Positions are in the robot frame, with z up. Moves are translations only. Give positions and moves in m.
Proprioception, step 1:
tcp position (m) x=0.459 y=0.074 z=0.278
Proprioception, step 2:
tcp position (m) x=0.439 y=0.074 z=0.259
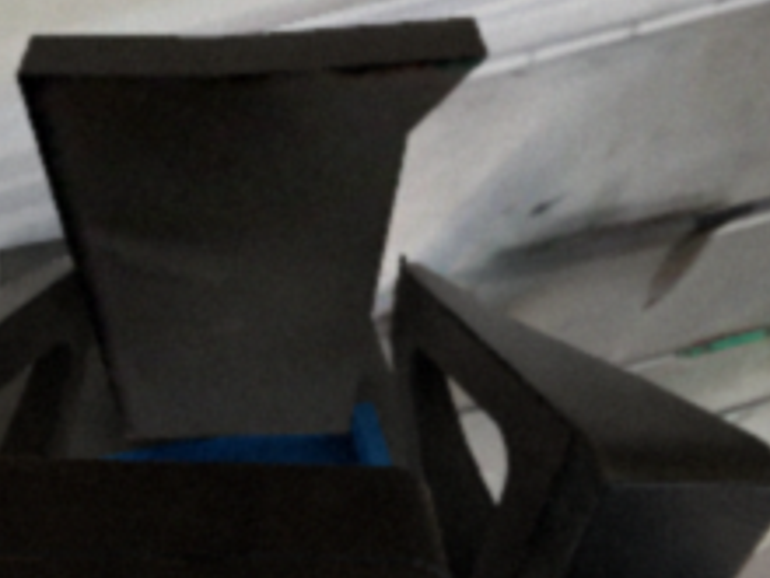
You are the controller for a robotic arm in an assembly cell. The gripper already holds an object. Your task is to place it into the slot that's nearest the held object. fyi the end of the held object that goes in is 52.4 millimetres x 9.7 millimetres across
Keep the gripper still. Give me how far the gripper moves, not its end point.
x=0.000 y=0.000 z=0.000
